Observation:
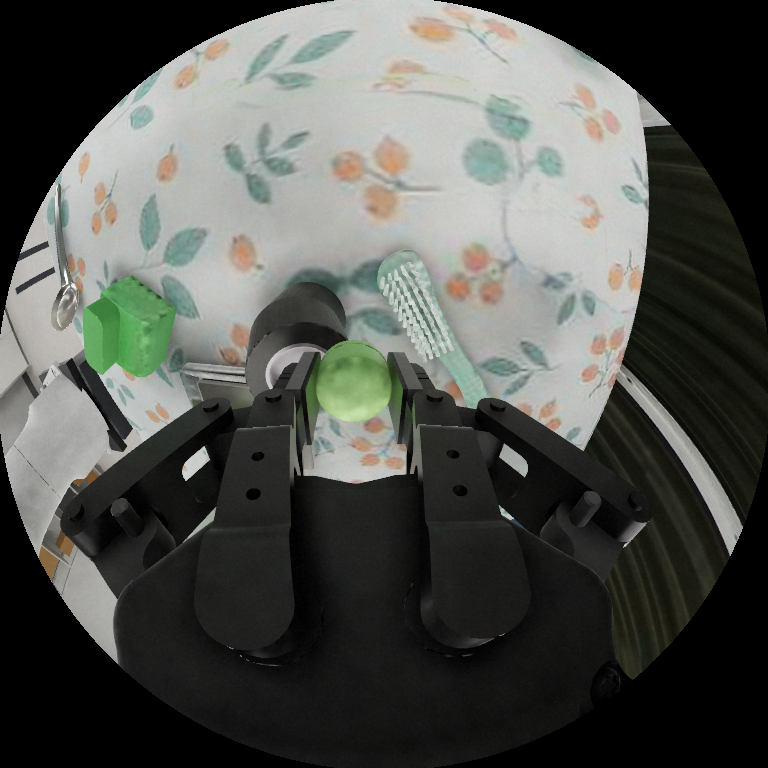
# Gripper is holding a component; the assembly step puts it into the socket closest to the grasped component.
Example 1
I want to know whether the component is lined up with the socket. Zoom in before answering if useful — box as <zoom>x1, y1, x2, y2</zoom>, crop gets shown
<zoom>210, 250, 470, 510</zoom>
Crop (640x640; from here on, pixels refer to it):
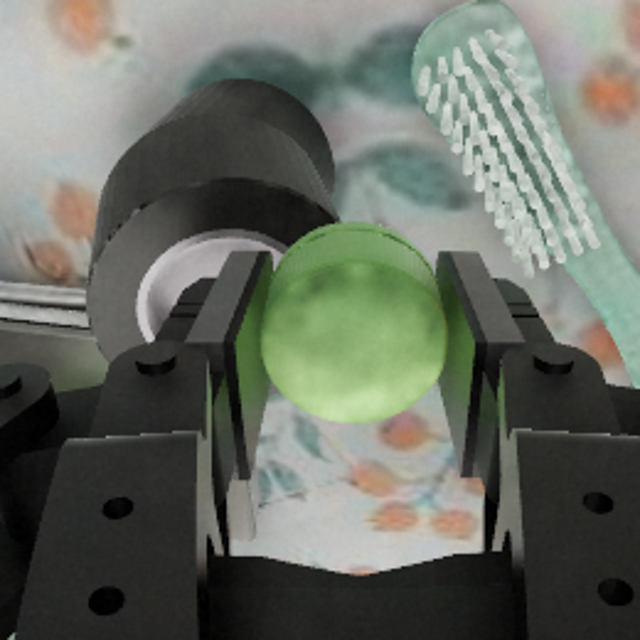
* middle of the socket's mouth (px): (225, 307)
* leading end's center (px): (353, 301)
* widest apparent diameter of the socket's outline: 159 px
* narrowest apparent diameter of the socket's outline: 129 px
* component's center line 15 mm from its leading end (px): (354, 344)
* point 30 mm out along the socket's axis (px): (245, 414)
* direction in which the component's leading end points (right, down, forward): [-0.11, -0.48, 0.87]
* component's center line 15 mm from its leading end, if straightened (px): (377, 356)

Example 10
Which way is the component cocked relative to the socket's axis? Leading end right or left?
right

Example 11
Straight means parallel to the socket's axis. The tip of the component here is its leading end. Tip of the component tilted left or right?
Right

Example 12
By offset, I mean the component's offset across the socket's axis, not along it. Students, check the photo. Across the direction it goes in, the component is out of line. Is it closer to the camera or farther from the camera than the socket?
Closer

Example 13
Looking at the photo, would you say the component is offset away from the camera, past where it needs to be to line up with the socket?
No

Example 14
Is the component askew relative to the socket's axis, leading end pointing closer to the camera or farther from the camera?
farther

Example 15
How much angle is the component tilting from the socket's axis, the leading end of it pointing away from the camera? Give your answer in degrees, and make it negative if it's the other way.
14

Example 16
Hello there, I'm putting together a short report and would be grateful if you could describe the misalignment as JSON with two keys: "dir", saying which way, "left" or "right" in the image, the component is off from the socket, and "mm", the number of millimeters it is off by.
{"dir": "right", "mm": 24}

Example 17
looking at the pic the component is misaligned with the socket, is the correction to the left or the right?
to the left
